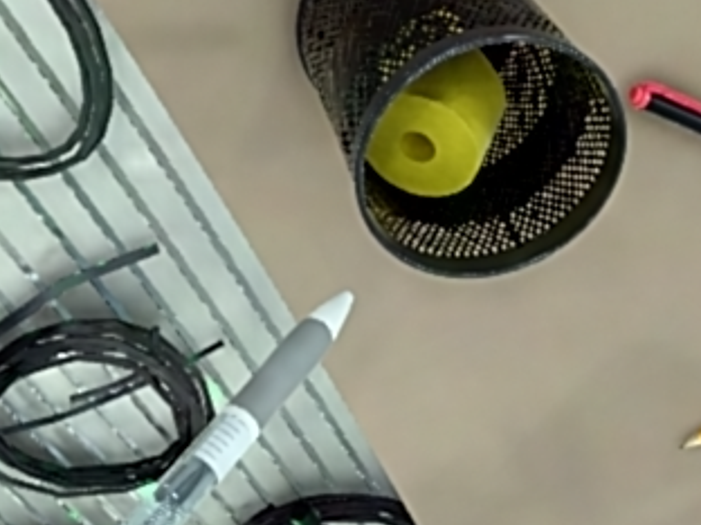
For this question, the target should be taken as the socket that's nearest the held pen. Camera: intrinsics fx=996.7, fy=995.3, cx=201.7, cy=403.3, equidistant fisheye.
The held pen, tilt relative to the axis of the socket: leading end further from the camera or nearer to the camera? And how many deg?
0°
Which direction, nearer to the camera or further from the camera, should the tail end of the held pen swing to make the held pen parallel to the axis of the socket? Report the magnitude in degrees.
0°
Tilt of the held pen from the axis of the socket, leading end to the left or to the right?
Right
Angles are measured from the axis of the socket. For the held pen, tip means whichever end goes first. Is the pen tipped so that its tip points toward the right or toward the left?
Its tip points toward the right.
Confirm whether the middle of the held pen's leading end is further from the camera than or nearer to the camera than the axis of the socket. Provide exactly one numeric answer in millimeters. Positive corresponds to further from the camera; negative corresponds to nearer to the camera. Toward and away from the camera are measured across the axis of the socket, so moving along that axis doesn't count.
-3
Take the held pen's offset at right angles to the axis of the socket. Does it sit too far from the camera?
No.
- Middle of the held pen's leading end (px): (348, 295)
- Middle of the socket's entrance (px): (417, 147)
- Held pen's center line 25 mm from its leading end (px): (298, 354)
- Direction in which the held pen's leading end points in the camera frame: [0.59, -0.66, 0.47]
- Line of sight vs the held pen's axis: 51°
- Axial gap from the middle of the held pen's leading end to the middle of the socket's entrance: 68 mm
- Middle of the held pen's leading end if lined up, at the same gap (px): (335, 296)
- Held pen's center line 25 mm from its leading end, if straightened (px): (311, 363)
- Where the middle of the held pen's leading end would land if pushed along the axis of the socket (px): (428, 145)
